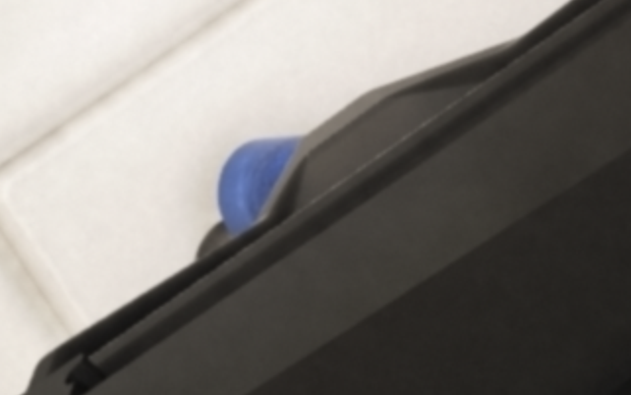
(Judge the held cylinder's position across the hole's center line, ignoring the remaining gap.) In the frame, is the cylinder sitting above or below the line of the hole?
Above
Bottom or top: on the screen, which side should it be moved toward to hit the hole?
bottom
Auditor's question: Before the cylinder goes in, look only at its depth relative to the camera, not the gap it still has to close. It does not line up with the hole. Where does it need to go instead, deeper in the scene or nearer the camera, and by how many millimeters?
Deeper in the scene, 3.0 mm
